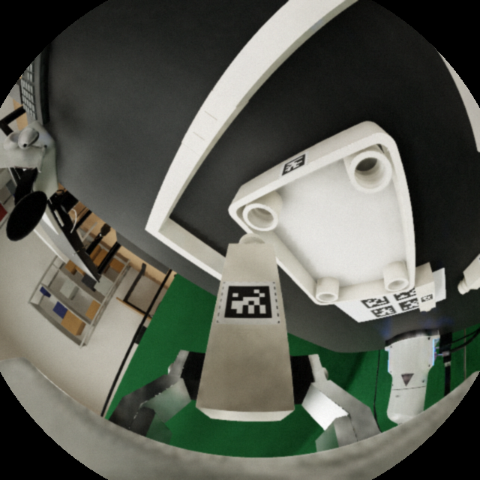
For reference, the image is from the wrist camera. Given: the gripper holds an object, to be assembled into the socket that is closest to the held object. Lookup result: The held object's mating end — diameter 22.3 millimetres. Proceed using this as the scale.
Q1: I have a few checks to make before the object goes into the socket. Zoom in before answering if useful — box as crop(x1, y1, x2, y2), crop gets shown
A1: crop(150, 160, 330, 340)
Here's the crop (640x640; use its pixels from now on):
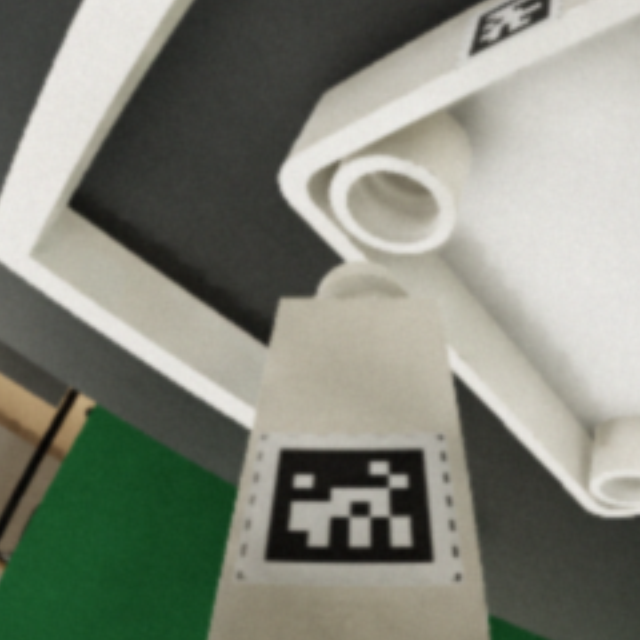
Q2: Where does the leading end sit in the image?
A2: [360, 297]
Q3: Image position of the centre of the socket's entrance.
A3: [392, 209]
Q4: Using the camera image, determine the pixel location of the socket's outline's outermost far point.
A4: [381, 239]
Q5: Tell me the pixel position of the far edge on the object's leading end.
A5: [351, 332]
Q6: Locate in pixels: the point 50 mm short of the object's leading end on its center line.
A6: [357, 444]
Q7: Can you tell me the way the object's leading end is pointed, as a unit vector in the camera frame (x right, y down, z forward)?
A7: [0.06, -0.48, 0.87]
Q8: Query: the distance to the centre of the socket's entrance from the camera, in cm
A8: 16.9 cm
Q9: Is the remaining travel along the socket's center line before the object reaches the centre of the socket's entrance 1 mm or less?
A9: No
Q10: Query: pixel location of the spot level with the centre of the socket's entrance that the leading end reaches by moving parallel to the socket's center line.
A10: [387, 223]
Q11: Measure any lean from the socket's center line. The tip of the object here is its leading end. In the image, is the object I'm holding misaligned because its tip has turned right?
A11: No
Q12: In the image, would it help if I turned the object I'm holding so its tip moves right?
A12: Yes
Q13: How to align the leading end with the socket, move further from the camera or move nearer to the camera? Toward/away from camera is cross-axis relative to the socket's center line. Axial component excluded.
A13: Nearer
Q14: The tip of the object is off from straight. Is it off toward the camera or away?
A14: away
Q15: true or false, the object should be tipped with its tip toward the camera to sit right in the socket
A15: true
